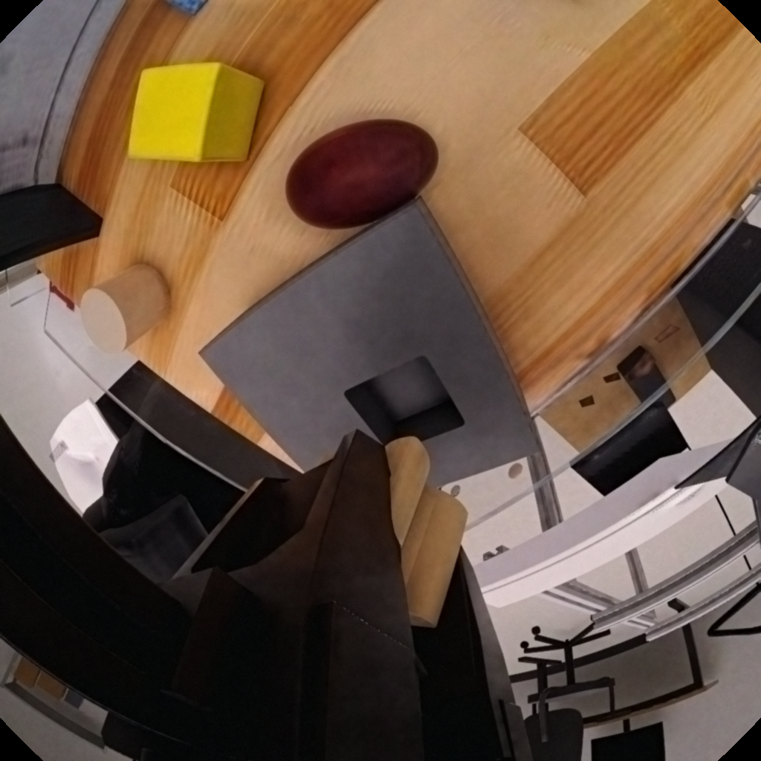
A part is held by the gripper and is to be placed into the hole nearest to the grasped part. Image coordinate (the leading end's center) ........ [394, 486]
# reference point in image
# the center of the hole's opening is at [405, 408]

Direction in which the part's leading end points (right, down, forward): [0.34, -0.56, 0.75]
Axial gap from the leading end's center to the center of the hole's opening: 31.6 mm
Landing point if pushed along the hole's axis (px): [406, 397]
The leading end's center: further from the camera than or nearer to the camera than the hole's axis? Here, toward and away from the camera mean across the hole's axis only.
Nearer
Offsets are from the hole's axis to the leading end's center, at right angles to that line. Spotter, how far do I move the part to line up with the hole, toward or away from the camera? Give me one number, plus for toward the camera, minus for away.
-4.0 mm
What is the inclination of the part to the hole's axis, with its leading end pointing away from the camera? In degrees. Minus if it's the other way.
-4
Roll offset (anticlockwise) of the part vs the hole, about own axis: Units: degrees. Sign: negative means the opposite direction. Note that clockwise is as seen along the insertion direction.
1
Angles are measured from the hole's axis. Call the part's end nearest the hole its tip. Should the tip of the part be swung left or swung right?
It should be swung left.
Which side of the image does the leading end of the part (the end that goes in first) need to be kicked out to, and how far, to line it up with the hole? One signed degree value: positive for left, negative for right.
12°
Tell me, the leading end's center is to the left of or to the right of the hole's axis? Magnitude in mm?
0.0 mm
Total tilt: 13 degrees
